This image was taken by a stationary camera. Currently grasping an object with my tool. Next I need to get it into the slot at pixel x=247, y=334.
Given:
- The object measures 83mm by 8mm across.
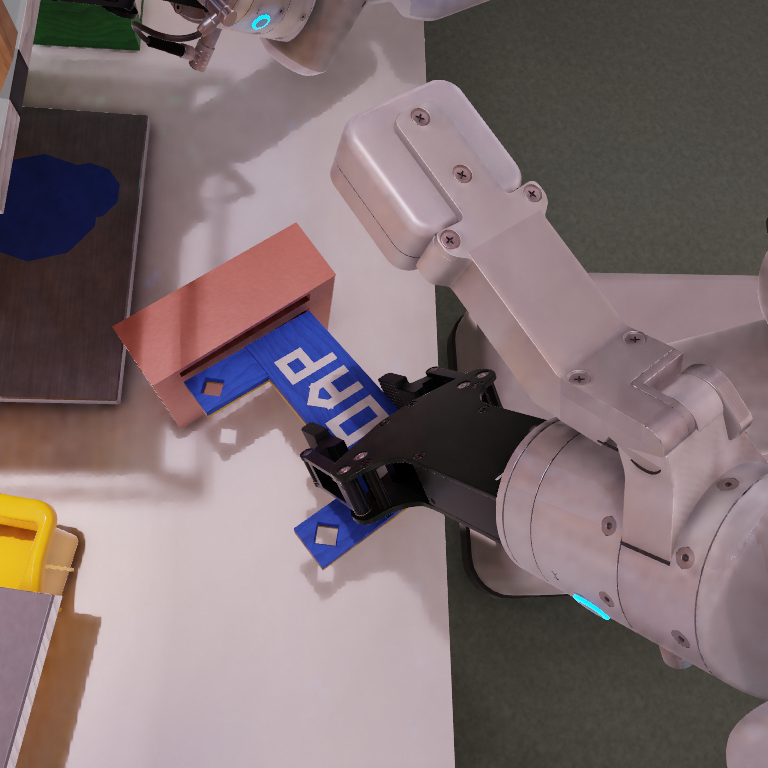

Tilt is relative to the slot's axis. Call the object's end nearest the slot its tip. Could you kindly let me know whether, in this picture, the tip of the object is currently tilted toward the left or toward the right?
The tip is tilted toward the left.
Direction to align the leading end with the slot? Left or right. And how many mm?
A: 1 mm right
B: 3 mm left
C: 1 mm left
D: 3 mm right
D
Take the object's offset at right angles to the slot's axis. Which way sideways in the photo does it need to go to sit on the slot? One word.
right
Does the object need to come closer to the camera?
Yes.
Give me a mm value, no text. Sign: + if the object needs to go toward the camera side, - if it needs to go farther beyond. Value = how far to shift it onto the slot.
9
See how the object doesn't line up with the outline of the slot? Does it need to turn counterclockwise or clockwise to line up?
counterclockwise
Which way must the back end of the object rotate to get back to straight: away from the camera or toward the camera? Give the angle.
Away from the camera, 13°
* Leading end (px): (249, 347)
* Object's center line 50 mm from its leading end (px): (300, 409)
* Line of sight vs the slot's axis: 70 degrees
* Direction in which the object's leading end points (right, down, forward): [-0.62, -0.68, 0.38]
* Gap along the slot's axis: 4 mm
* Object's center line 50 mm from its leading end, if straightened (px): (299, 418)
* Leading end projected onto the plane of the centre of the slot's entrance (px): (245, 342)
